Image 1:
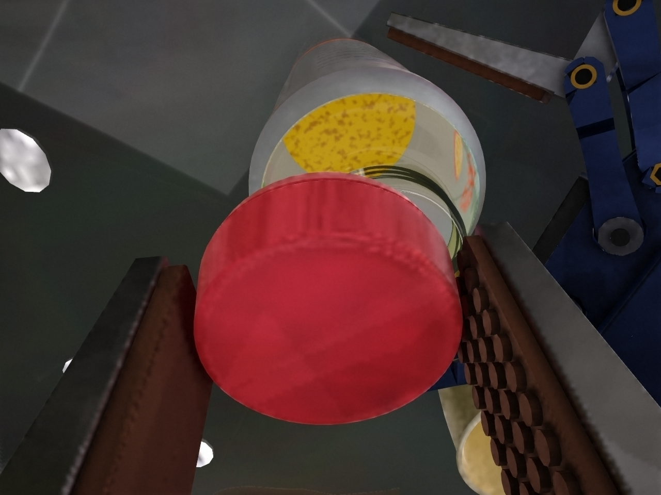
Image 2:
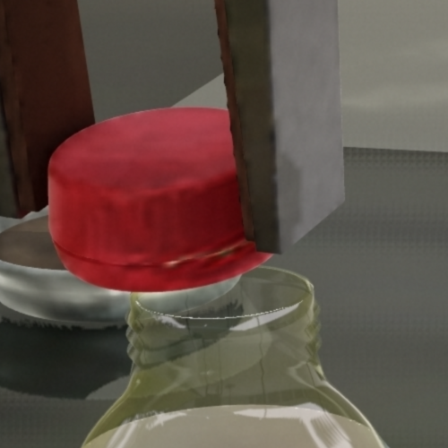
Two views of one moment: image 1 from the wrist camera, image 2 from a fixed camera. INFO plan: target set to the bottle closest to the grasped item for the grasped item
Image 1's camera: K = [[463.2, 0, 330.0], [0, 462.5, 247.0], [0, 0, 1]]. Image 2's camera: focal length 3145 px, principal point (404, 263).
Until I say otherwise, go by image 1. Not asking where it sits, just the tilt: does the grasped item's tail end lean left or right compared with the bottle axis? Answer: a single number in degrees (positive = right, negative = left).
0
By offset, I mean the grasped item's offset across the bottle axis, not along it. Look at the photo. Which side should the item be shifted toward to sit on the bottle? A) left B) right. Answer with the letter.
B
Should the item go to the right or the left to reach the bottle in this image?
The right
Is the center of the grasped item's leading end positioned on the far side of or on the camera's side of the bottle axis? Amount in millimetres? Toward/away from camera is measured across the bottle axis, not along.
4 mm to the camera's side
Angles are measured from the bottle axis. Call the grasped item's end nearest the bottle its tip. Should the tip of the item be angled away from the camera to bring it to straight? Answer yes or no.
yes
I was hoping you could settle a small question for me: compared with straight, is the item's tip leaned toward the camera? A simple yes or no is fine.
Yes
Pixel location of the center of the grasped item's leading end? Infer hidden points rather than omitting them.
(325, 269)
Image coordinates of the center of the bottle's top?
(385, 265)
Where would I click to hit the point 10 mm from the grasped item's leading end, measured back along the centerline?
(327, 309)
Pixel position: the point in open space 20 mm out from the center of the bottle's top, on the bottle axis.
(403, 333)
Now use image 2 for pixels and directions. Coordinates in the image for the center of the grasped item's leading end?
(174, 247)
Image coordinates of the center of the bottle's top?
(221, 291)
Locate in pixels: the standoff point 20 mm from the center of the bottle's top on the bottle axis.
(215, 171)
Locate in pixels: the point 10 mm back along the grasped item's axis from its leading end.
(167, 191)
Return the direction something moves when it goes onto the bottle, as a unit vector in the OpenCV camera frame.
[0.03, 0.96, 0.29]
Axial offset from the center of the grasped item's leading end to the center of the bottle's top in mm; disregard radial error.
5 mm
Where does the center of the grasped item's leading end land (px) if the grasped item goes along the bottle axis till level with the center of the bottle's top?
(176, 278)
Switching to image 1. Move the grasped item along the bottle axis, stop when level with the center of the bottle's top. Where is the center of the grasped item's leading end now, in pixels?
(325, 254)
